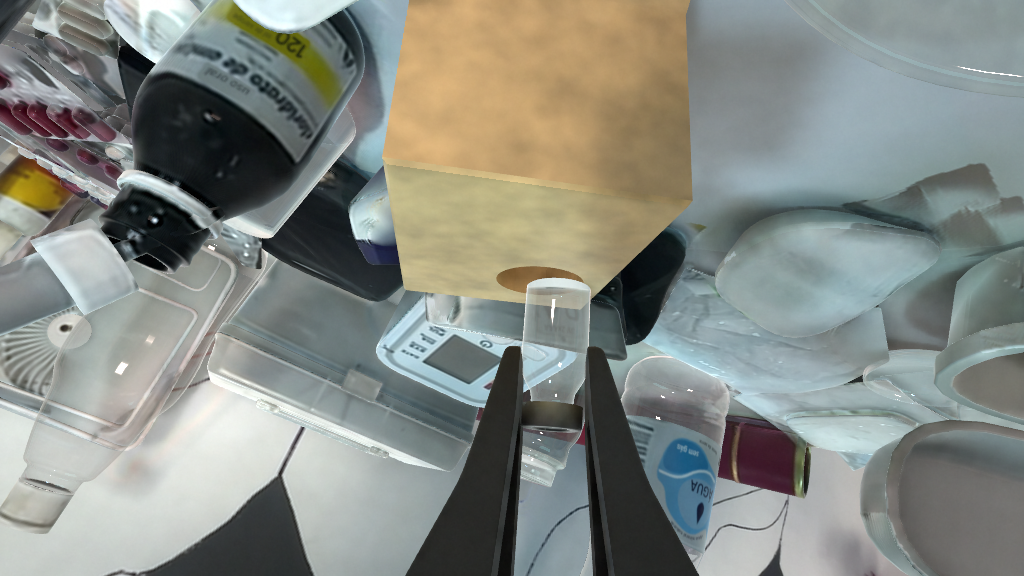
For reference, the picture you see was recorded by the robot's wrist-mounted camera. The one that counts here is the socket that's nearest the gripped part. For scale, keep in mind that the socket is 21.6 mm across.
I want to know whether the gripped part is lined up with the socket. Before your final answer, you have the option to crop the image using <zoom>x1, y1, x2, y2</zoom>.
<zoom>450, 200, 690, 440</zoom>
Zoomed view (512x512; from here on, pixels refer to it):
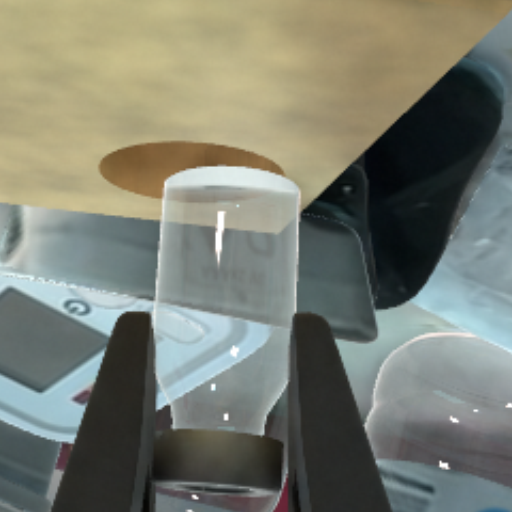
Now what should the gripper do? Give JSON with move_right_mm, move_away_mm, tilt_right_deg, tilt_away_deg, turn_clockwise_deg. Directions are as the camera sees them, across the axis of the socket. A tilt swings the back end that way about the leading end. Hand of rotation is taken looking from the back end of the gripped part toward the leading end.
{"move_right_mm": -4.8, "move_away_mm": -3.5, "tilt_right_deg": 0, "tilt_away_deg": 2, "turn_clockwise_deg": 0}
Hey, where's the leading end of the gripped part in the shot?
(231, 190)
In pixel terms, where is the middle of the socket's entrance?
(191, 174)
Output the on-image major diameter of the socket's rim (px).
187
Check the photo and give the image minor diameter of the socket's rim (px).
61
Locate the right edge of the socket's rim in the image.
(285, 179)
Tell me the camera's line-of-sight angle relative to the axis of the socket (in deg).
71
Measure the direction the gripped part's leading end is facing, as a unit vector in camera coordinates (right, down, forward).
[0.08, -0.94, 0.34]
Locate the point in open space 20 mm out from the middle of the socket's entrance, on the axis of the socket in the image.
(181, 346)
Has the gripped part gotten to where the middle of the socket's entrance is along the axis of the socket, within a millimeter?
Yes
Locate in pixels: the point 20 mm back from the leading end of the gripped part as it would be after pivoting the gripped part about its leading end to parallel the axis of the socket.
(223, 359)
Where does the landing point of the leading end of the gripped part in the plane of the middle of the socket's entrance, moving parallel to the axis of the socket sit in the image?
(231, 186)
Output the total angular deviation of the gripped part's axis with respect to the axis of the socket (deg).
2
